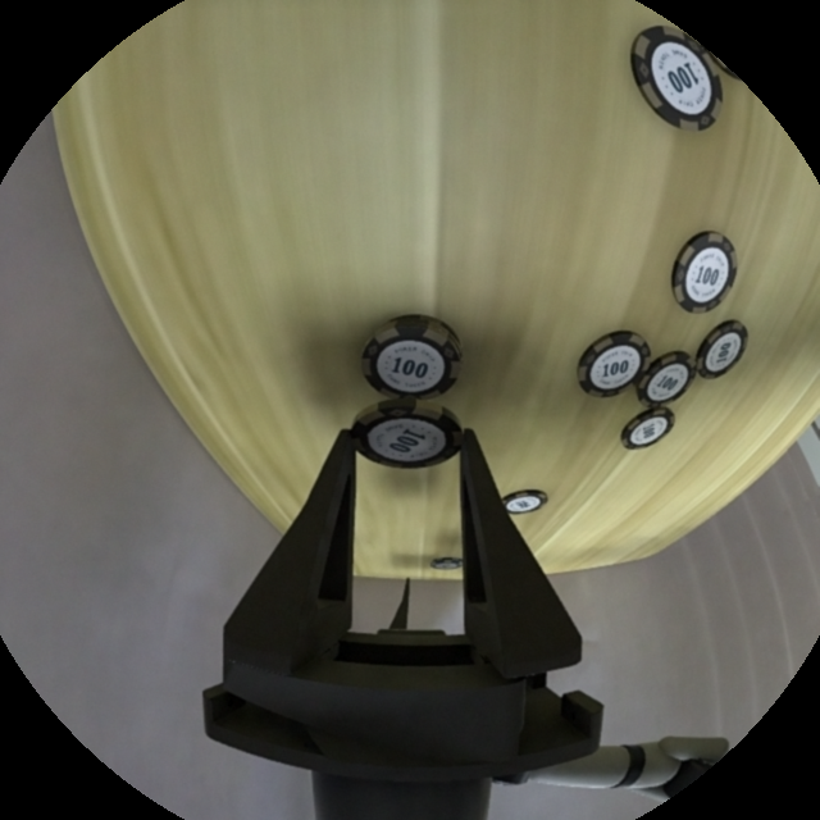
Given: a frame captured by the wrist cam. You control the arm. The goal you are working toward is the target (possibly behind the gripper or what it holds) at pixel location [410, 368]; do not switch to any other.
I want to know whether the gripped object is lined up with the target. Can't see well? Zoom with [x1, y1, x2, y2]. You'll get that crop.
[280, 270, 480, 470]
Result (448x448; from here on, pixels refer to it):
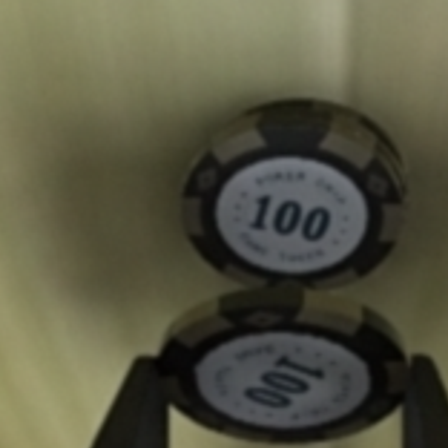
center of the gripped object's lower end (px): [283, 368]
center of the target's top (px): [291, 219]
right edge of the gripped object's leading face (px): [408, 372]
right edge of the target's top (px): [403, 227]
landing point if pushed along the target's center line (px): [291, 244]

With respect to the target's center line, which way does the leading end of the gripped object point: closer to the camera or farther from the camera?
closer

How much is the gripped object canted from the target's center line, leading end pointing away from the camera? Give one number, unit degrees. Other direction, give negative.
-3

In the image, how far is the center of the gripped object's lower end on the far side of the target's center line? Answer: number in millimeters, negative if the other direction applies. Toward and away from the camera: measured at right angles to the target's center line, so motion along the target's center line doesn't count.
6.2

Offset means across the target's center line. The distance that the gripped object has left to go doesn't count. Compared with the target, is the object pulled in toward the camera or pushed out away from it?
Pushed out
